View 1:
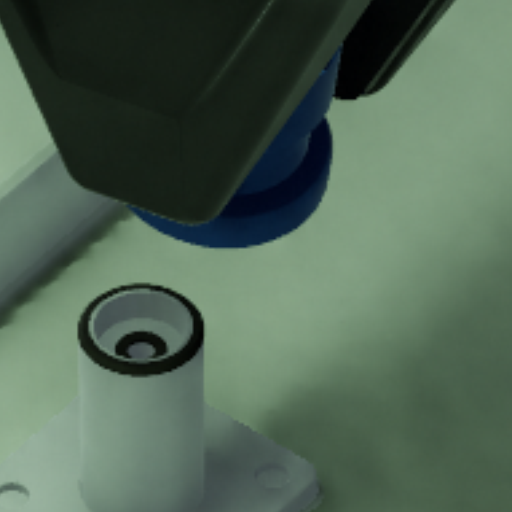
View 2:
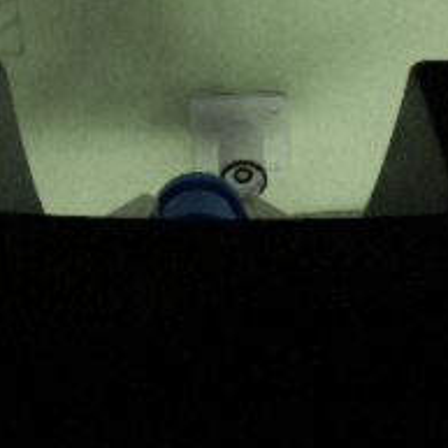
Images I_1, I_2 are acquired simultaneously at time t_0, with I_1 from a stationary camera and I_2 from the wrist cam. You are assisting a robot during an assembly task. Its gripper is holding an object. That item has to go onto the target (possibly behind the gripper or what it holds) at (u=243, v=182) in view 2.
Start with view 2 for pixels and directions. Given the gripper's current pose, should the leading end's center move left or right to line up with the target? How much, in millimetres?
Right, 7.7 mm
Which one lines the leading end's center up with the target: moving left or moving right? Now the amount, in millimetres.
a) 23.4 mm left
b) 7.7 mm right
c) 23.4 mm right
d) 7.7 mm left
b
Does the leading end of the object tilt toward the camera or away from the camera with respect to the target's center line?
Away
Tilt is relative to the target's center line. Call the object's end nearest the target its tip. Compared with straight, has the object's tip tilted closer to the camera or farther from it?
Farther from the camera.
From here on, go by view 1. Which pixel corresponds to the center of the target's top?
[141, 325]
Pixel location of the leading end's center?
[216, 166]
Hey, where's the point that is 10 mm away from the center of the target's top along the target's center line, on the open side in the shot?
[139, 215]
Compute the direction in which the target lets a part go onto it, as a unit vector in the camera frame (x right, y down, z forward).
[0.02, 0.70, 0.71]
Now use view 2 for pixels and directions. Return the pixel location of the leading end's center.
[197, 211]
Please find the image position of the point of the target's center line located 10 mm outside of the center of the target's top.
[245, 214]
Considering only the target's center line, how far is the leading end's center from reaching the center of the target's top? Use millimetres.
8.8 mm
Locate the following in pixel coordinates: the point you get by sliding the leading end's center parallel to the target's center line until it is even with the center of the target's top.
[198, 183]
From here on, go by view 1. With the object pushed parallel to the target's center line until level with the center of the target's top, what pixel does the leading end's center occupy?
[217, 263]
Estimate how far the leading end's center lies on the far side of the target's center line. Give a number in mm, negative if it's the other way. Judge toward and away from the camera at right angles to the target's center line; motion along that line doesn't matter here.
5.8
